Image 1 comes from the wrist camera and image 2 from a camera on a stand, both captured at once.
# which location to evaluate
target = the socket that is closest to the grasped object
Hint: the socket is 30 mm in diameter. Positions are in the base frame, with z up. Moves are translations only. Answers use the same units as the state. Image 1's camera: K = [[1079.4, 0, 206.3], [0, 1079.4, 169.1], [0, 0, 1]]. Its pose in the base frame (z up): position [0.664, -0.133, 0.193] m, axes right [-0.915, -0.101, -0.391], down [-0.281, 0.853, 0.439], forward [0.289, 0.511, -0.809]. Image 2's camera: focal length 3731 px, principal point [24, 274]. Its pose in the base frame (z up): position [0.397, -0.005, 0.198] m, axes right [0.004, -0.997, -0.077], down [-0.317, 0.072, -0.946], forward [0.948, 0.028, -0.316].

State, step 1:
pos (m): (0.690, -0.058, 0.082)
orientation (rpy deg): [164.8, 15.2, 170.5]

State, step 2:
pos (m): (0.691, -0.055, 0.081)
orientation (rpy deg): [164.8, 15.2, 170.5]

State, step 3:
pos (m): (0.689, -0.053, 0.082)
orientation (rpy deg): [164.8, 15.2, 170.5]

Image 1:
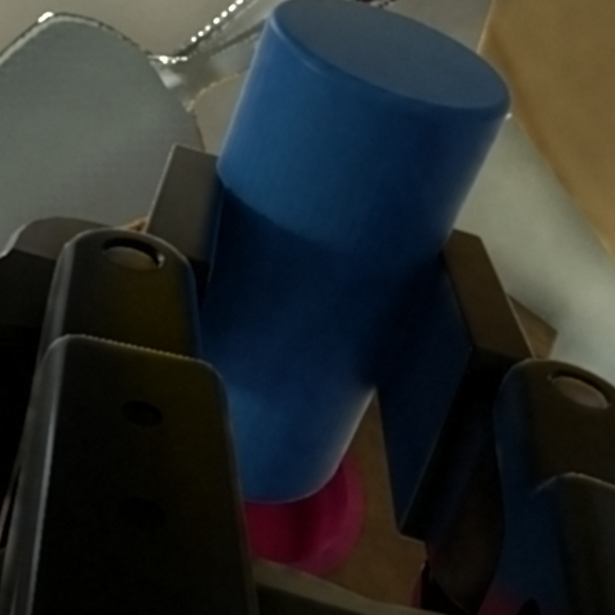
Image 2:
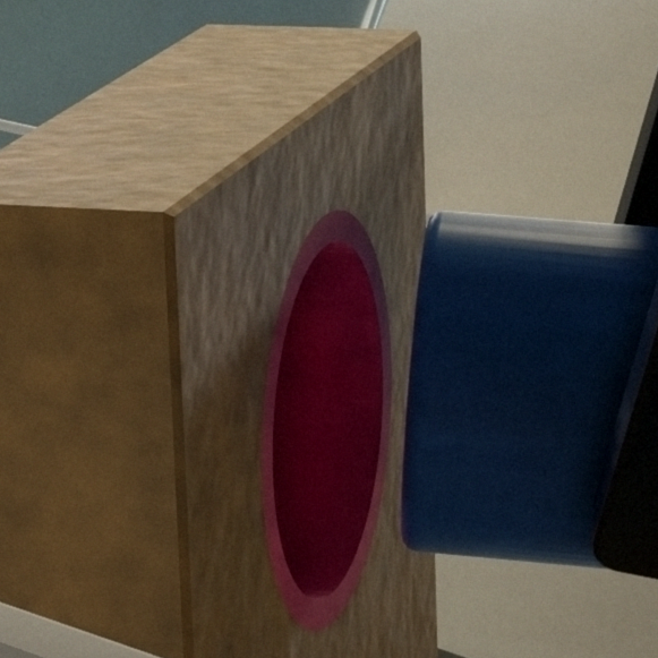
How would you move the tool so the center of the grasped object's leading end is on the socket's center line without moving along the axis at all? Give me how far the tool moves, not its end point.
(-0.005, 0.002, -0.002)
